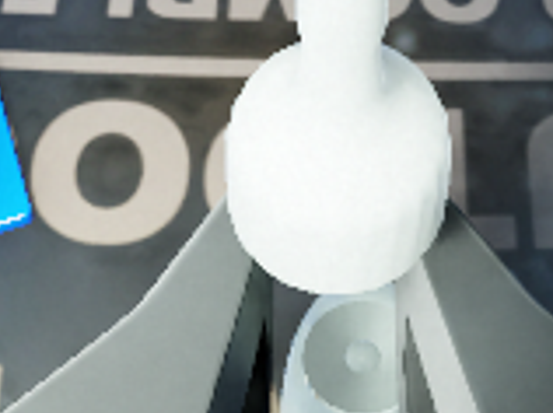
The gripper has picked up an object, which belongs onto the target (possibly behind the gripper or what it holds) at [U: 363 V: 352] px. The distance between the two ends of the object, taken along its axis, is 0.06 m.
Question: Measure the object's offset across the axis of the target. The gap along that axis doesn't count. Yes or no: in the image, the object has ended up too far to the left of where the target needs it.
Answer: Yes
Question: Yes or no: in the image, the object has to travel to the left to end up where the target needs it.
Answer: No
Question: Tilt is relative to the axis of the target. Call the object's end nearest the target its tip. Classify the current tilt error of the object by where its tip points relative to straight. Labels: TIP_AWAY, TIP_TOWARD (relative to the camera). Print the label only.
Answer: TIP_TOWARD
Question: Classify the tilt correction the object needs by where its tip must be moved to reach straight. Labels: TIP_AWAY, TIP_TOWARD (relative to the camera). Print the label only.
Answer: TIP_AWAY
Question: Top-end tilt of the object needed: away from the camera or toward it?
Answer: The top end needs tilting 2° toward the camera.
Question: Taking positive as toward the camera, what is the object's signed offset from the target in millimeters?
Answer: -3.0 mm
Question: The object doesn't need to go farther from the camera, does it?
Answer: No, it doesn't.
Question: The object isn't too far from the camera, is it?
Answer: Yes, it is.
